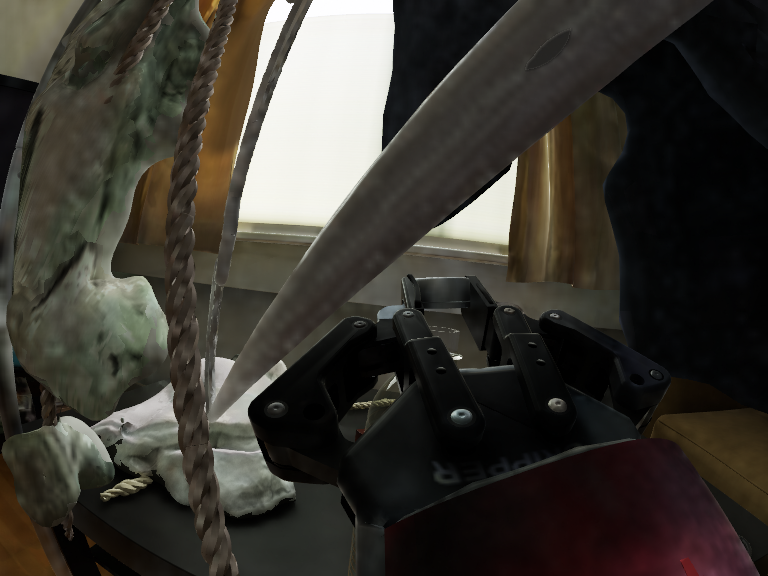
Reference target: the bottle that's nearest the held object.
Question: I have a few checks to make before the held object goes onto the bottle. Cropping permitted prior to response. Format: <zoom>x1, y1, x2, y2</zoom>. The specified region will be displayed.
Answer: <zoom>390, 270, 490, 370</zoom>
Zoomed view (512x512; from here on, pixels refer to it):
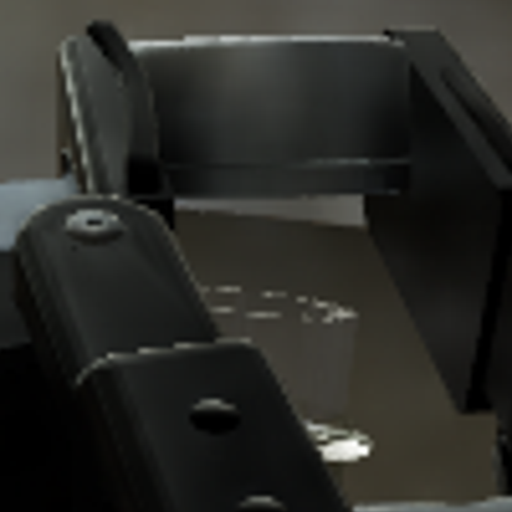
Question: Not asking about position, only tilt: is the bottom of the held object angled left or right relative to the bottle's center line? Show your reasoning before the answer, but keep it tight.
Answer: Bottom at [264, 189]
10 mm back along its center line: [263, 84]
If it were straight, that would be at [276, 85]
The difference has a component of 13.6 px left
At about 10.39 px/mm, that's 13.6 / 10.39 = 1.3 mm
Its tail end leans asin(1.3 / 10) = 7° that way, so its bottom points right
So: Right
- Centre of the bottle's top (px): [247, 301]
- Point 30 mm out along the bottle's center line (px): [281, 13]
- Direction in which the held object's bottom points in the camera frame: [0.02, 1.00, 0.00]
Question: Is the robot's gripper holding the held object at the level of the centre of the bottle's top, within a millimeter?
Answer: No
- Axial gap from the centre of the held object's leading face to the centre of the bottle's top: 12.3 mm
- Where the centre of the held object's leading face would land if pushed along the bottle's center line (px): [248, 315]
